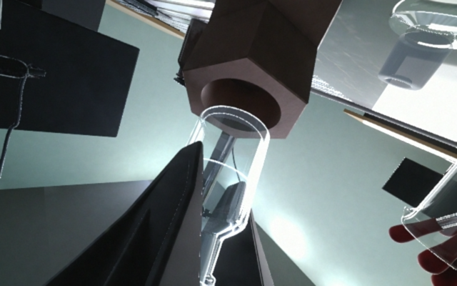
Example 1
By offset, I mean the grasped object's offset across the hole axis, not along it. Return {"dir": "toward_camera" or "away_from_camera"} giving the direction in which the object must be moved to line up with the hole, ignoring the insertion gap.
{"dir": "toward_camera"}
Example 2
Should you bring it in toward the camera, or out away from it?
In toward the camera
